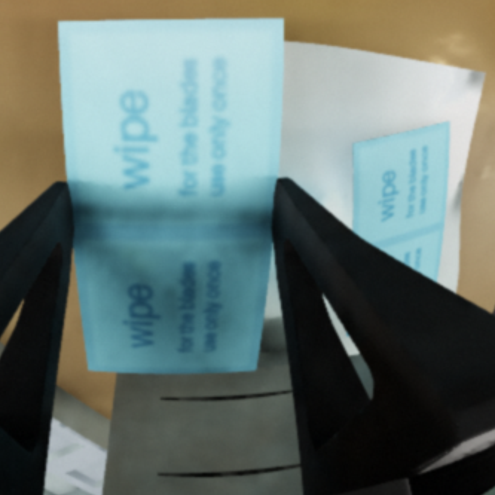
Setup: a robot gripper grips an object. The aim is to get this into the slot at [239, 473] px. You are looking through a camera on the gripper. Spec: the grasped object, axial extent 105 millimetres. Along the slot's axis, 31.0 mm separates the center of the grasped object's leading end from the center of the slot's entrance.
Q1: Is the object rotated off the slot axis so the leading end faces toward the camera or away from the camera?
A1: toward
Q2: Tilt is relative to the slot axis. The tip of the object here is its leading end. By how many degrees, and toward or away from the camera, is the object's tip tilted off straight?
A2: 9.9 degrees, toward the camera.
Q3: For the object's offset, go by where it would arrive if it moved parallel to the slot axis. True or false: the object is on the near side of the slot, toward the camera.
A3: False
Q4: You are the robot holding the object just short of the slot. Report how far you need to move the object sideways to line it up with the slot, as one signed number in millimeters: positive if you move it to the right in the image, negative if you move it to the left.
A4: +24.7 mm
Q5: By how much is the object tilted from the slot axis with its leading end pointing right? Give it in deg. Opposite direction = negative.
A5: +1.0
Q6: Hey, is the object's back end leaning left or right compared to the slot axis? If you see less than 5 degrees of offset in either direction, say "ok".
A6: ok
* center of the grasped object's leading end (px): (172, 373)
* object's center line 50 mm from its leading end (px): (172, 241)
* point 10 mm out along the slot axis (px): (242, 463)
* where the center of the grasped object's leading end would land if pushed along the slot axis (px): (172, 416)
